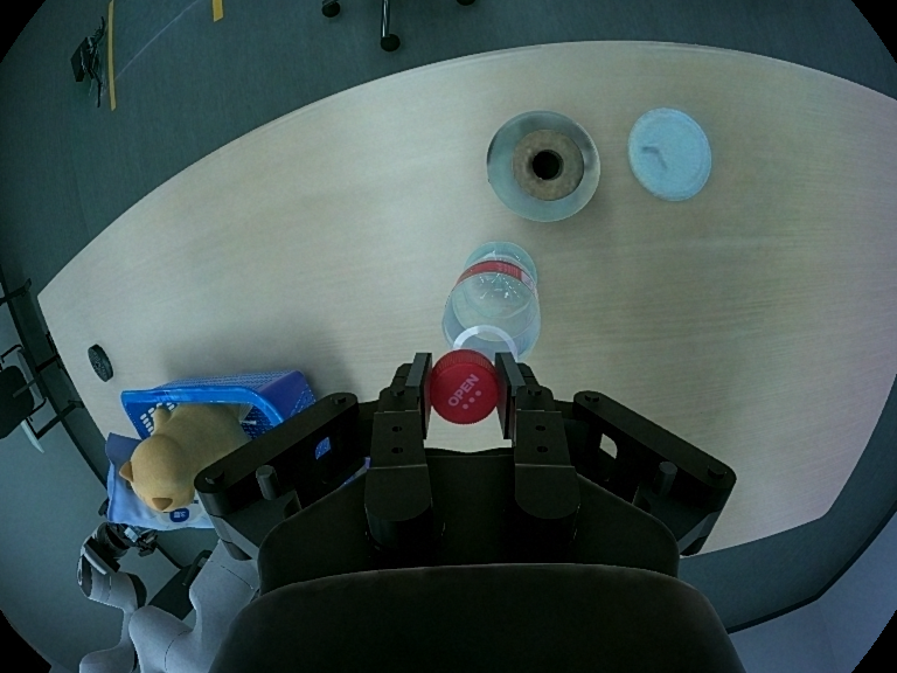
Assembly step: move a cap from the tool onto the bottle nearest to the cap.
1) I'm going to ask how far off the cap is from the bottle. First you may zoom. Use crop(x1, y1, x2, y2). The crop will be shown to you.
crop(390, 260, 560, 430)
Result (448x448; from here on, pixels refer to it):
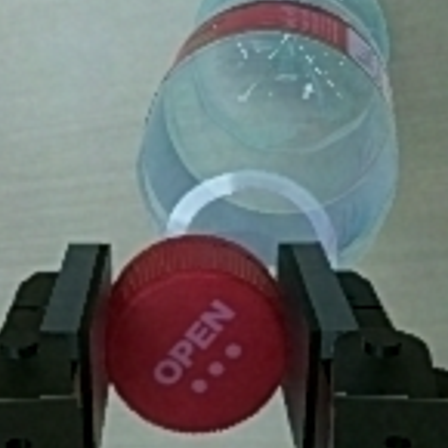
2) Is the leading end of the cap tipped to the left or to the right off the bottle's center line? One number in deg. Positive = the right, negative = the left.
-7
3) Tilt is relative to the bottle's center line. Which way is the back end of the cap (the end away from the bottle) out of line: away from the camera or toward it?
Toward it
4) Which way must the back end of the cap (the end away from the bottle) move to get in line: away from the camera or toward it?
Away from the camera
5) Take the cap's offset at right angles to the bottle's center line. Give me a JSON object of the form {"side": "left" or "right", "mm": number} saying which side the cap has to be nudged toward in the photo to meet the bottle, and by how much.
{"side": "right", "mm": 6.6}
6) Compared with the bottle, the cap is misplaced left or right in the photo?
Left
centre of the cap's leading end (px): (195, 317)
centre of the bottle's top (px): (249, 252)
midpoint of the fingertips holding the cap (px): (195, 313)
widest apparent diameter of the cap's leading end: 176 px
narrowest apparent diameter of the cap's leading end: 160 px
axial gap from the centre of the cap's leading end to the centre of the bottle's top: 22.7 mm
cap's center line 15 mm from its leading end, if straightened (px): (180, 371)
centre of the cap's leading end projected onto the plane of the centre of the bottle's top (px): (213, 249)
